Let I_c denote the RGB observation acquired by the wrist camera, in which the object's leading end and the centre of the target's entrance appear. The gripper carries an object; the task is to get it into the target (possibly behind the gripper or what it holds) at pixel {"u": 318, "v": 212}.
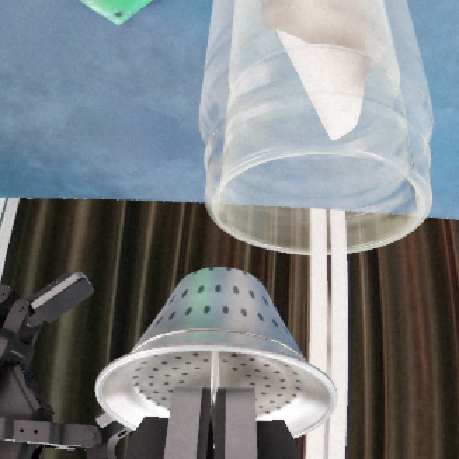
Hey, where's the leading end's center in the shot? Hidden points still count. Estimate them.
(221, 295)
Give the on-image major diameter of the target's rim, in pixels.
202
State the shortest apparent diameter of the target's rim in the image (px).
96
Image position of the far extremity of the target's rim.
(310, 252)
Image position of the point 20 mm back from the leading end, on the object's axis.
(217, 376)
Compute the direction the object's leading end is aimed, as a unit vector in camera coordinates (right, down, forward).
[0.05, -0.77, 0.64]
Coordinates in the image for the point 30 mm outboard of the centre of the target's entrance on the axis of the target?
(318, 334)
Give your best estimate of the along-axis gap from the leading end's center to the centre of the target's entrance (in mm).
22.7
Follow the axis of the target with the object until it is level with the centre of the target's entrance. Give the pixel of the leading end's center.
(228, 204)
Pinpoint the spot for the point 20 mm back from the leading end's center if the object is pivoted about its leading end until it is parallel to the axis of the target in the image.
(214, 385)
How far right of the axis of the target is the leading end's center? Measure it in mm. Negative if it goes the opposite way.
-21.8
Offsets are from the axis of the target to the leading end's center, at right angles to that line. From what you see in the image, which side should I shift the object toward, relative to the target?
The right
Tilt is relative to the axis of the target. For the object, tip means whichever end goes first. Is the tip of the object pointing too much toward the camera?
No
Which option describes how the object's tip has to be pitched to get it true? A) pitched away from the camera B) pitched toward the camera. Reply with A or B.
B
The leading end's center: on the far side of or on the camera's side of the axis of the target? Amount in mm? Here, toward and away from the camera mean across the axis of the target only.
2.4 mm to the camera's side
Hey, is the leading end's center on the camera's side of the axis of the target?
yes
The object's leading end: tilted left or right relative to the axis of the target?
left
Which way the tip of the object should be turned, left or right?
It should be turned to the right.
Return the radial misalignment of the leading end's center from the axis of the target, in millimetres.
22.0
